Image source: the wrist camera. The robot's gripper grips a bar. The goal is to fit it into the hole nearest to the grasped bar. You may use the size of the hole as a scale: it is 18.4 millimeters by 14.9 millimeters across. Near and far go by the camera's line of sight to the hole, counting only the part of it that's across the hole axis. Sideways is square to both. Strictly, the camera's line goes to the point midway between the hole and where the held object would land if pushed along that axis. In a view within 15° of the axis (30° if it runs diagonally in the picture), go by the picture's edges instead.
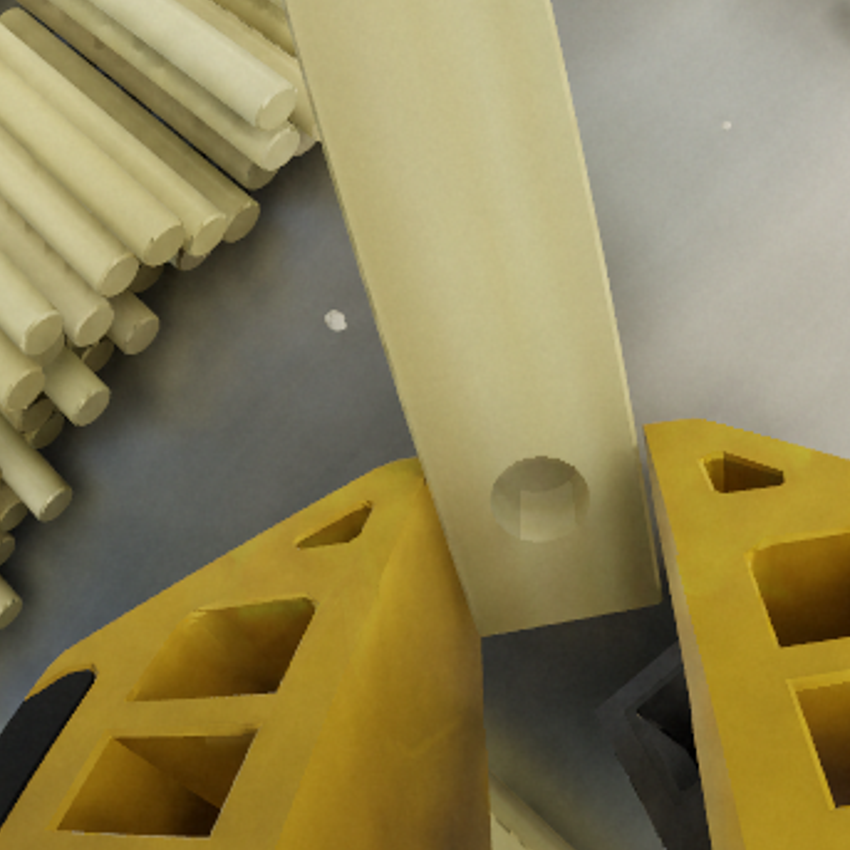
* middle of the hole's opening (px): [714, 702]
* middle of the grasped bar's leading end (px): [566, 577]
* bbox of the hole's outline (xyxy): [634, 616, 804, 793]
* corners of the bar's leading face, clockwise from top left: [482, 553], [643, 522], [664, 605], [479, 640]
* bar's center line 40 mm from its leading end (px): [464, 164]
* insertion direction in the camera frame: [0.62, 0.56, 0.55]
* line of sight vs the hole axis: 39°
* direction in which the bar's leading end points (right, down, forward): [0.21, 0.81, 0.54]
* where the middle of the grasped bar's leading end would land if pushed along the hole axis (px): [710, 701]

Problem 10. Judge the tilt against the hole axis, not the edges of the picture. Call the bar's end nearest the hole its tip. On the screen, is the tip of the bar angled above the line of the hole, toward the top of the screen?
No

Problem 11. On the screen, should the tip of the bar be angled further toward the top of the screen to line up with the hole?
Yes

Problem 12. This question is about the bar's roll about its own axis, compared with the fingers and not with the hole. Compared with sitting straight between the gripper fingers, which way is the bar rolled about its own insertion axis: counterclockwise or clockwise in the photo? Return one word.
counterclockwise

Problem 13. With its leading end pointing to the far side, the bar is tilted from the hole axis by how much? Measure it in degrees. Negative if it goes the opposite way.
6

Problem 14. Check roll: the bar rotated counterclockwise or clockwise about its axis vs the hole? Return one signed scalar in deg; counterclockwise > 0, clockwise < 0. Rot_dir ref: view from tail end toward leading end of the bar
-15

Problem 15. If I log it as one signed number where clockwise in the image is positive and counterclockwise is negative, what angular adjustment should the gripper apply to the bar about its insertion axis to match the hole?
-15°

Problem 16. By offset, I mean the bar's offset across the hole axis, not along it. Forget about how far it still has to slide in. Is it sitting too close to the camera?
No

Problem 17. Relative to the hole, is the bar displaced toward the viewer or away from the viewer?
Away from the viewer
